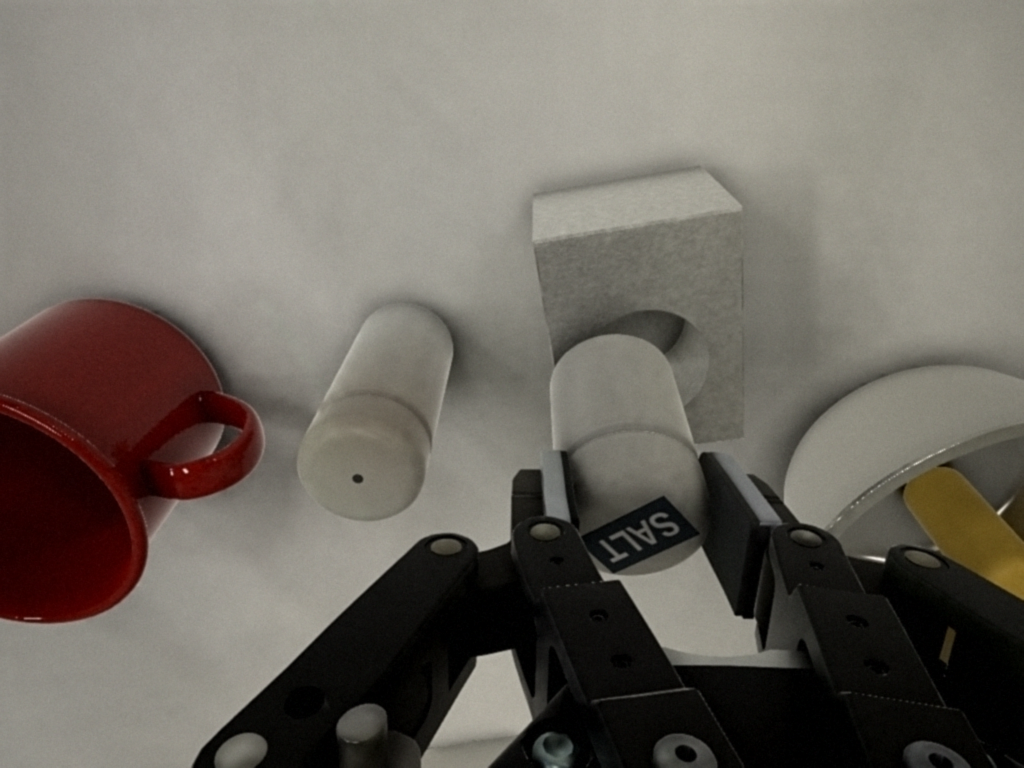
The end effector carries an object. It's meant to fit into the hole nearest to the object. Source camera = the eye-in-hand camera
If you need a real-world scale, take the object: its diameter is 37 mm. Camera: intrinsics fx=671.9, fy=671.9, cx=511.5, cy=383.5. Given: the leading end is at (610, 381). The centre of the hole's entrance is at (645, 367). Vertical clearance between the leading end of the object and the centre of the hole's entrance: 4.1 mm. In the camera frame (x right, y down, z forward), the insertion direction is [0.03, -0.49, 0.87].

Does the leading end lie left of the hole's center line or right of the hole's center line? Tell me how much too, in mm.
Left, 11.4 mm
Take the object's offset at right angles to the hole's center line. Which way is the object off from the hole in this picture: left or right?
left
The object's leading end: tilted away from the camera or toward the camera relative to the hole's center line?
Toward
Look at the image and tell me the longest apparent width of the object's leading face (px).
119 px
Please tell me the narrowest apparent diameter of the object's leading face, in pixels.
93 px
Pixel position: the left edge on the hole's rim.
(584, 382)
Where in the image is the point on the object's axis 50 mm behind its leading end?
(631, 503)
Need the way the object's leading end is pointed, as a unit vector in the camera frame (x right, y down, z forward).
[0.01, -0.61, 0.79]
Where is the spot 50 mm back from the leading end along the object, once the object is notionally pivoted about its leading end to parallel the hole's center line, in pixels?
(630, 482)
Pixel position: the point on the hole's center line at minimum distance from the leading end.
(647, 373)
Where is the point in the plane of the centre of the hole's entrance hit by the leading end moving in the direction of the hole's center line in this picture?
(608, 374)
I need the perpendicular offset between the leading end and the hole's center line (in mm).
11.4 mm
